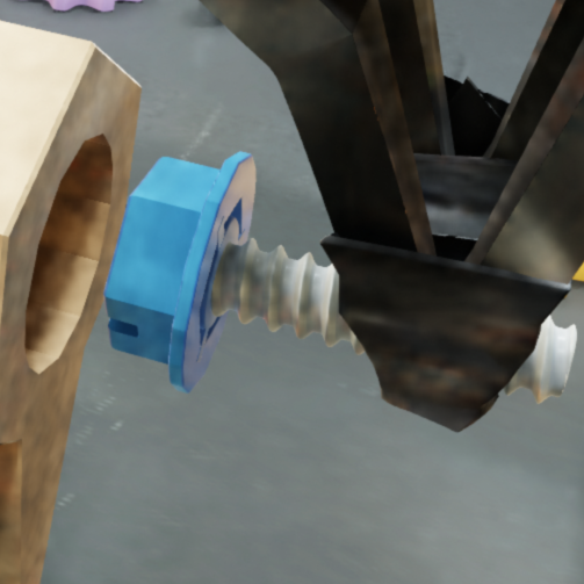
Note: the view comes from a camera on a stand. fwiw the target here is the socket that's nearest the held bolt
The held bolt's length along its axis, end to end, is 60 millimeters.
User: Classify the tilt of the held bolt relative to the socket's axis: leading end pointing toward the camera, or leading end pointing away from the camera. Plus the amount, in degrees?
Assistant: away, 1°

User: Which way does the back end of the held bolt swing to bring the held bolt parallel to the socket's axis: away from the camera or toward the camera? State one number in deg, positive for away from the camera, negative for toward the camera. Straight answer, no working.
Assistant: 1

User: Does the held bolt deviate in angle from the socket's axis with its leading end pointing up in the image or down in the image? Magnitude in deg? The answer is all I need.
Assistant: 0°

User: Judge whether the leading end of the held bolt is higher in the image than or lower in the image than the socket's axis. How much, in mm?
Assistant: higher, 2.6 mm

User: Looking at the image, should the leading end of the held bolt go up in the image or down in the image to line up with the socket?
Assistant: down

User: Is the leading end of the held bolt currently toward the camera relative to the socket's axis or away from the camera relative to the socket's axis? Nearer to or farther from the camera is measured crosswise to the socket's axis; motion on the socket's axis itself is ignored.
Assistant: toward

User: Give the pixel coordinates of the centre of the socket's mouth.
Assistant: x=71, y=253

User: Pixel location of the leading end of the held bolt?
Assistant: x=133, y=251

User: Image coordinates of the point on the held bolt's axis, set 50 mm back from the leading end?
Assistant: x=489, y=344

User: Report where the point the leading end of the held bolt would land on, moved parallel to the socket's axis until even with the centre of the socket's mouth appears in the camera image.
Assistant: x=73, y=235
